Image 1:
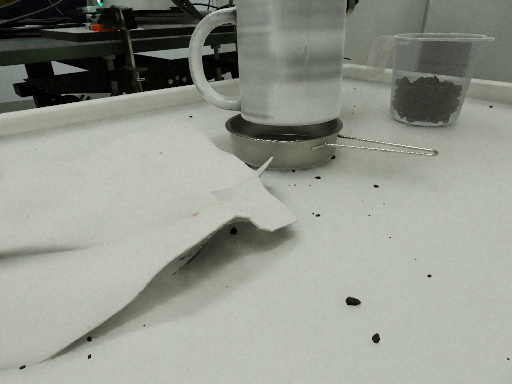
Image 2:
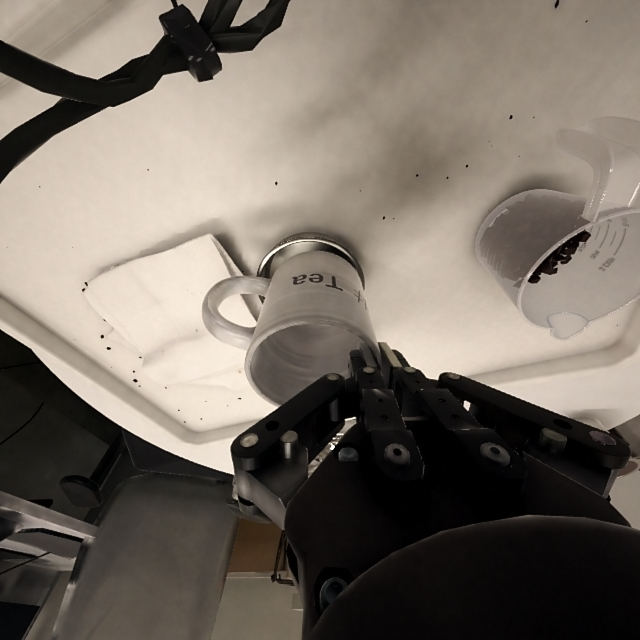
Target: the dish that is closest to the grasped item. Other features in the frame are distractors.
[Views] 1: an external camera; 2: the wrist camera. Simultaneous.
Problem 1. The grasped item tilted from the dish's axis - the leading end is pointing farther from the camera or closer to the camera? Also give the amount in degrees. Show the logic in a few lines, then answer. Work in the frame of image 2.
Leading end at [316, 294]
50 mm back along its center line: [315, 328]
If it were straight, that would be at [315, 331]
The difference has a component of 2.9 px closer to the camera
At about 1.01 px/mm, that's 2.9 / 1.01 = 2.9 mm
Its rear end leans asin(2.9 / 50) = 3° that way, so its leading end points farther from the camera
Answer: farther, 3 deg
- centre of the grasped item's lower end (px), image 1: [289, 114]
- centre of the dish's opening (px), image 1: [283, 121]
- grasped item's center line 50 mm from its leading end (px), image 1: [290, 50]
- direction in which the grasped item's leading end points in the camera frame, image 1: [0.03, 0.91, 0.40]
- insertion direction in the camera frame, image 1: [0.02, 0.89, 0.45]
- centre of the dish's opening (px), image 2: [310, 289]
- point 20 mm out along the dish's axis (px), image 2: [309, 302]
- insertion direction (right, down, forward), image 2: [0.01, -0.63, 0.77]
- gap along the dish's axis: 5.7 mm
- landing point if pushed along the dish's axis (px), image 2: [316, 290]
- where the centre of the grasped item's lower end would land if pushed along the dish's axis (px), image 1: [289, 121]
